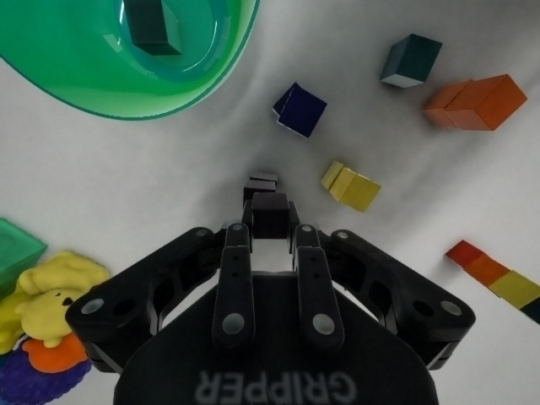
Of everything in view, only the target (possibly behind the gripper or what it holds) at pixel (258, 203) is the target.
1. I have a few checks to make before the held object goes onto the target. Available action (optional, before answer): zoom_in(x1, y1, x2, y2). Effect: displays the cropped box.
zoom_in(210, 160, 310, 260)
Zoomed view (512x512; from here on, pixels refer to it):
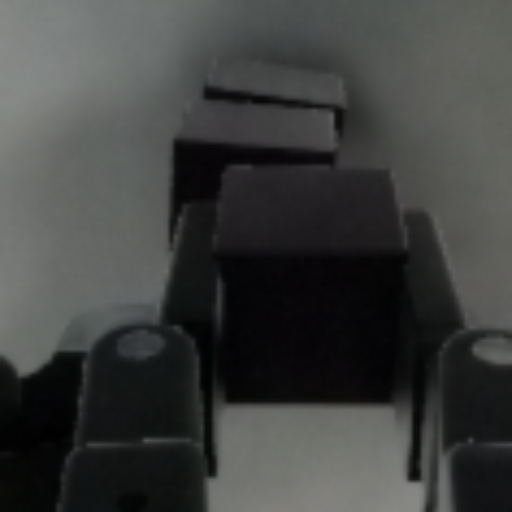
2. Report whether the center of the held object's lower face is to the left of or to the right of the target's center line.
right
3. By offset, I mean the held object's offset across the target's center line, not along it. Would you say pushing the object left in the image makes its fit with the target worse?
No
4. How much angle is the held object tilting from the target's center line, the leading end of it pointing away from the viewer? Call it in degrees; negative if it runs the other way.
-7
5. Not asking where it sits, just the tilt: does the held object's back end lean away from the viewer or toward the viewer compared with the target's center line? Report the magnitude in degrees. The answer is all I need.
7° away
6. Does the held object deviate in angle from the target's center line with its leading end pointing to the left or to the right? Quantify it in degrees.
2° left
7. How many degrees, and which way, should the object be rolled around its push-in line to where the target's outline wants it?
4° clockwise.
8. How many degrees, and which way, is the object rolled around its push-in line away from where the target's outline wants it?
4° counterclockwise.
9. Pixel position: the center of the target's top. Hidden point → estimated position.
(249, 223)
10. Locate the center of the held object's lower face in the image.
(307, 238)
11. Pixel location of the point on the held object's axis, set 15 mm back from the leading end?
(308, 290)
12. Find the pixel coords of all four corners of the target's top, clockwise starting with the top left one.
(171, 138), (338, 152), (323, 302), (165, 290)
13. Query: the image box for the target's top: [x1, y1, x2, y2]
[165, 138, 338, 302]
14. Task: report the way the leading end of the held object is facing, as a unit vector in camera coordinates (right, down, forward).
[-0.01, -0.48, 0.88]
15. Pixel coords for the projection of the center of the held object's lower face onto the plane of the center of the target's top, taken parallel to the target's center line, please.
(307, 230)
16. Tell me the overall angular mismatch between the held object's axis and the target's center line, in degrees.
7
